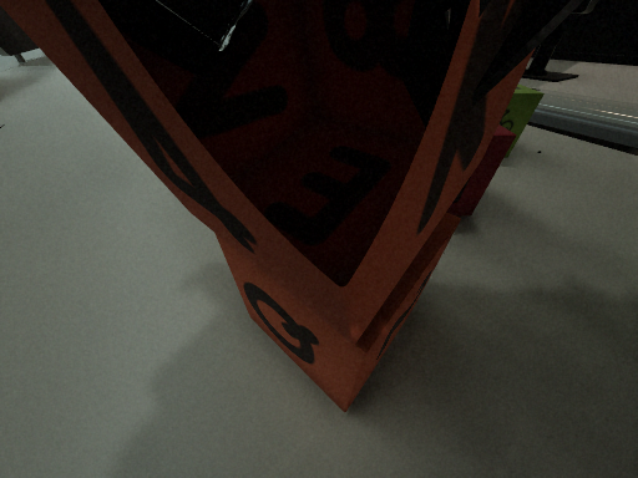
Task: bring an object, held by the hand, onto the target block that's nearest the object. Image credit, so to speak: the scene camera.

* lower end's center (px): (328, 188)
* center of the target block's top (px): (339, 223)
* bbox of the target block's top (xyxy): [210, 165, 462, 356]
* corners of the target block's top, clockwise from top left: (210, 228), (327, 165), (462, 217), (367, 356)
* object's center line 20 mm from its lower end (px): (313, 99)
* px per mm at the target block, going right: 3.6
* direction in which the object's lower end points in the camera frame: [0.16, 0.57, 0.81]
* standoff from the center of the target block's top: 0.012 m
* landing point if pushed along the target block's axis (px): (327, 226)
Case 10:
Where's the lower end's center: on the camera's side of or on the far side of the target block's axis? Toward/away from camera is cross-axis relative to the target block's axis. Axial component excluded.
camera's side
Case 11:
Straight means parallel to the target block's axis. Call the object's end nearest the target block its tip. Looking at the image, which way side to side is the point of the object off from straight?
Right
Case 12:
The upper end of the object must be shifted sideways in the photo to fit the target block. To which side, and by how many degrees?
Right, 8.2°
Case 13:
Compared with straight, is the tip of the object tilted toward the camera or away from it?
The tip is tilted 11.8° away from the camera.
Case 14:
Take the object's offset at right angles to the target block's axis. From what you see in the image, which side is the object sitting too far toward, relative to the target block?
The left
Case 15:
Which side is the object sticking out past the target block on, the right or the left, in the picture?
left
